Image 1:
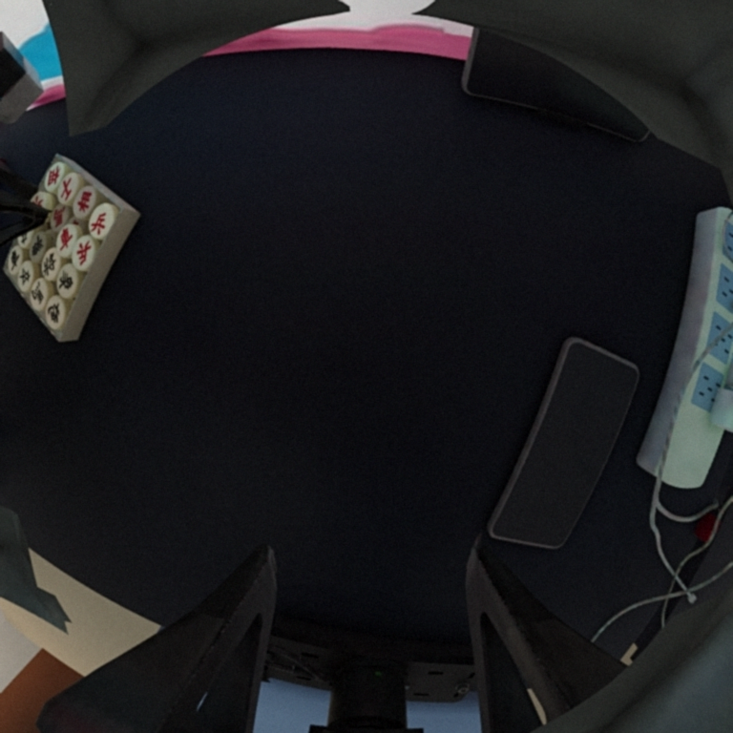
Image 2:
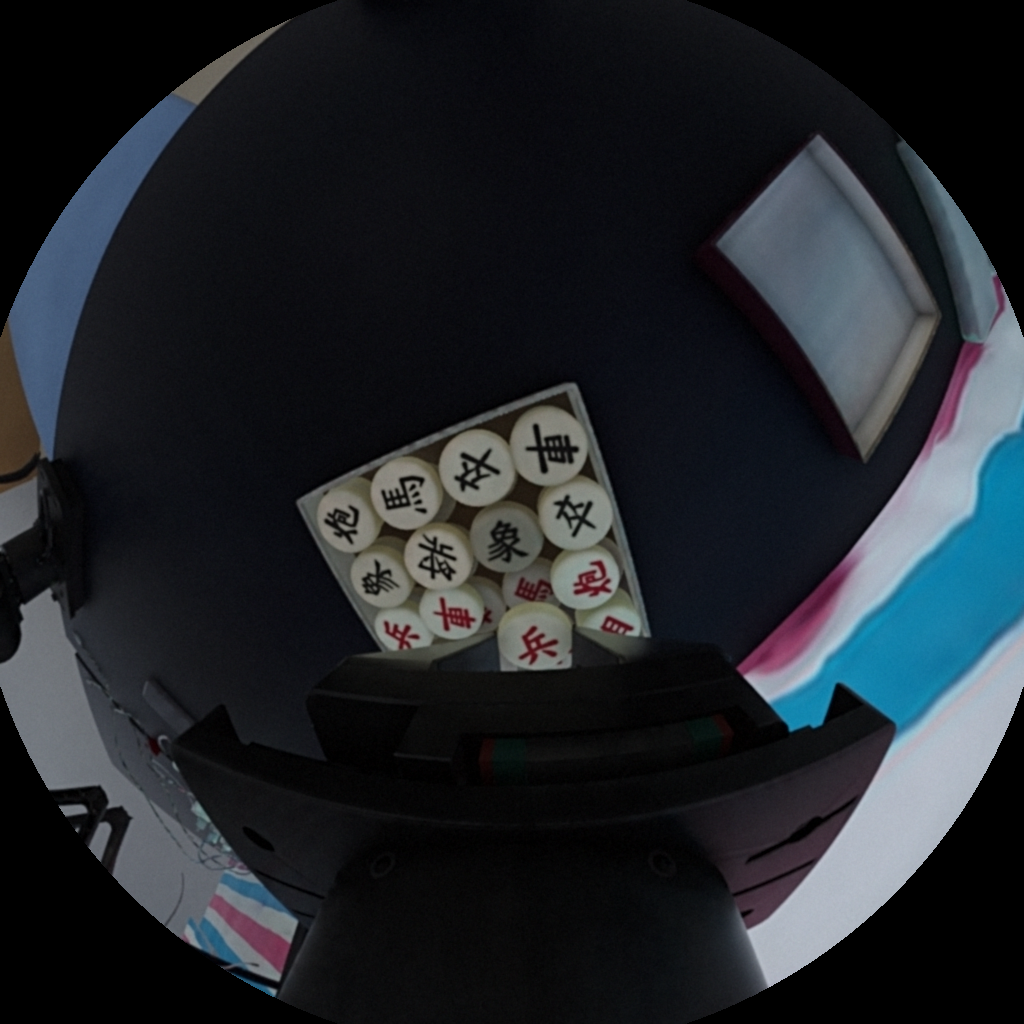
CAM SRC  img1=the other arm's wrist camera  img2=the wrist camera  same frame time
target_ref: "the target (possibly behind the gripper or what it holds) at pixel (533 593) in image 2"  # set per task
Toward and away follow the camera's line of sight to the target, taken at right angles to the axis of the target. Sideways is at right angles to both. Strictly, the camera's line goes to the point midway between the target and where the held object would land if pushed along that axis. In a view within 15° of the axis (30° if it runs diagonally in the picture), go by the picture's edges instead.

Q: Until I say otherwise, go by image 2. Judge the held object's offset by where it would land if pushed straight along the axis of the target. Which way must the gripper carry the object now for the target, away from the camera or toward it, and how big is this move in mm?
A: Toward the camera, 2.7 mm.
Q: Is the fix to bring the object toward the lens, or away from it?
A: Toward the lens, 2.7 mm.
